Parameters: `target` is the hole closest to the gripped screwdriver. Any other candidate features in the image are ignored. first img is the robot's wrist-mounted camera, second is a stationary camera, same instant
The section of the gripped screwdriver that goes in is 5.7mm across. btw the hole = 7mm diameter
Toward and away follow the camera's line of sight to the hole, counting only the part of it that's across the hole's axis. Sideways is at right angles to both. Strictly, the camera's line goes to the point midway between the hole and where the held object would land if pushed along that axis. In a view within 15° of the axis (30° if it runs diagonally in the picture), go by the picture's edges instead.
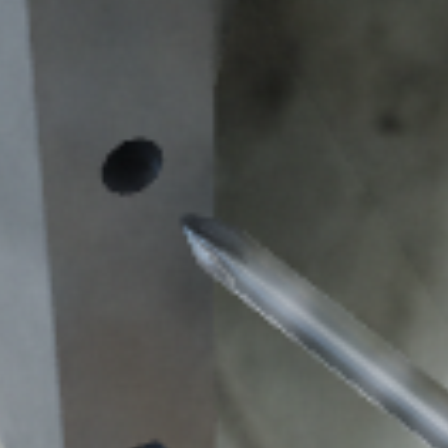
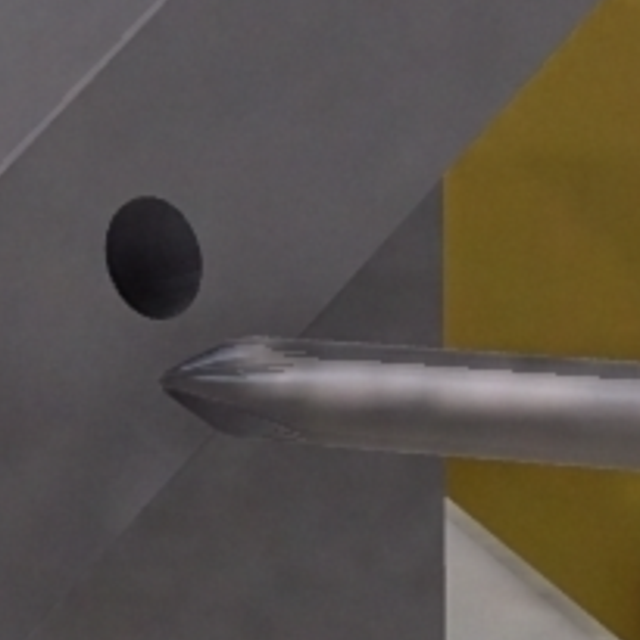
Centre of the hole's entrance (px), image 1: (132, 166)
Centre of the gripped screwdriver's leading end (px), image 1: (183, 218)
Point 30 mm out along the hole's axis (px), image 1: (268, 337)
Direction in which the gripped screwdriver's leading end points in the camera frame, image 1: [-0.73, -0.56, 0.39]
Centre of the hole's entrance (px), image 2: (153, 258)
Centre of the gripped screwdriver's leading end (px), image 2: (165, 381)
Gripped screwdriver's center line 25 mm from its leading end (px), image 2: (506, 405)
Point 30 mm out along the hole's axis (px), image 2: (510, 165)
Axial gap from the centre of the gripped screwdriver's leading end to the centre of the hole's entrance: 2.7 mm
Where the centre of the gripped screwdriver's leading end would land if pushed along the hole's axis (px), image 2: (134, 389)
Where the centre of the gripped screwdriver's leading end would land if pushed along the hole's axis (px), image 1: (171, 204)
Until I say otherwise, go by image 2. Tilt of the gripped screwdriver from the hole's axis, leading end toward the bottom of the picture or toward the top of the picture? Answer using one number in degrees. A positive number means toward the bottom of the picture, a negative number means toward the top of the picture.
-13
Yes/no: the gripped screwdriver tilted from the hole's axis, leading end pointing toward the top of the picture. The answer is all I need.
Yes
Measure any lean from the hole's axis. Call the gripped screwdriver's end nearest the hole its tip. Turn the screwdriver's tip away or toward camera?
away
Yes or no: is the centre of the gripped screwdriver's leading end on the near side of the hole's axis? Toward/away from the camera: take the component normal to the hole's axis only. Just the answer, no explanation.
Yes
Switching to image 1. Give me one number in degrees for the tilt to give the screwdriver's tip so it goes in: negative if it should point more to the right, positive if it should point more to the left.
-11°
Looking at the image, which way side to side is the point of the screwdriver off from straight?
Left
